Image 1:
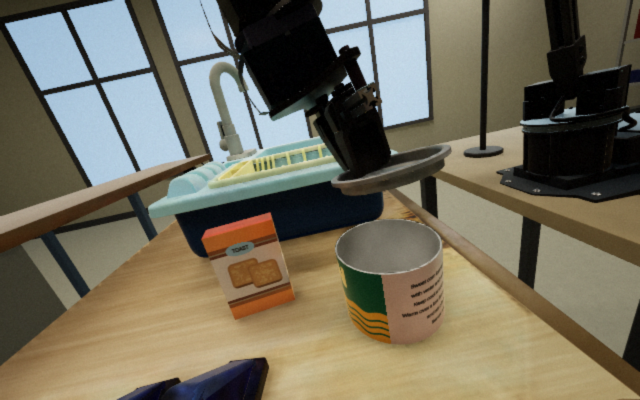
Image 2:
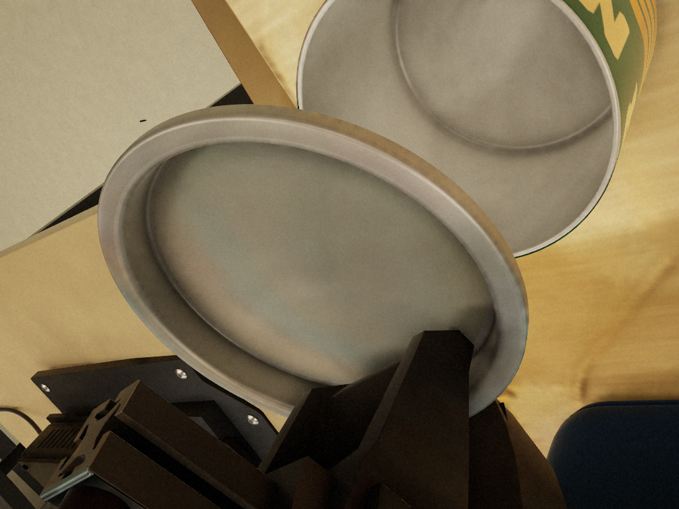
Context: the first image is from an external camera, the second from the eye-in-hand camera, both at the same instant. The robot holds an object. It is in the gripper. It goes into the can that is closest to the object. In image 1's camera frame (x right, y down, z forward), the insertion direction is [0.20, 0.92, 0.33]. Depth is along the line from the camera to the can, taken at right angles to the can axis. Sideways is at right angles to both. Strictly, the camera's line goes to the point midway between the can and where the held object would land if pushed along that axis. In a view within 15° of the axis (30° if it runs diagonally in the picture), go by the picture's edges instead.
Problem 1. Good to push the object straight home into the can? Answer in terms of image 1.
Not yet. Swing the object's rear end 8 degrees right and 6 degrees towards the camera, pivoting on its leading end. Move the object 7.2 mm left and 4.1 mm towards the camera. Then slide it straight in.
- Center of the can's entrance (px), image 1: x=385, y=241
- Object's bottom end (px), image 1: x=389, y=177
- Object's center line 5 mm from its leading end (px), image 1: x=387, y=169
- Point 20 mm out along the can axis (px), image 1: x=381, y=212
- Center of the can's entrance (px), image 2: x=440, y=129
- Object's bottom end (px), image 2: x=316, y=269
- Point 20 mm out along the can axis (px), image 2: x=399, y=182
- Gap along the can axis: 39.9 mm
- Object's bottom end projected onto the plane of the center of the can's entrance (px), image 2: x=411, y=149
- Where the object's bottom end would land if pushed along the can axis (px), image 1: x=396, y=237
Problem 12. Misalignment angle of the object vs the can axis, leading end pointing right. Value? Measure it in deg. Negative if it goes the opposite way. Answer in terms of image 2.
-10
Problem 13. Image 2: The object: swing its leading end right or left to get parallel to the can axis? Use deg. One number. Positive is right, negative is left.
10
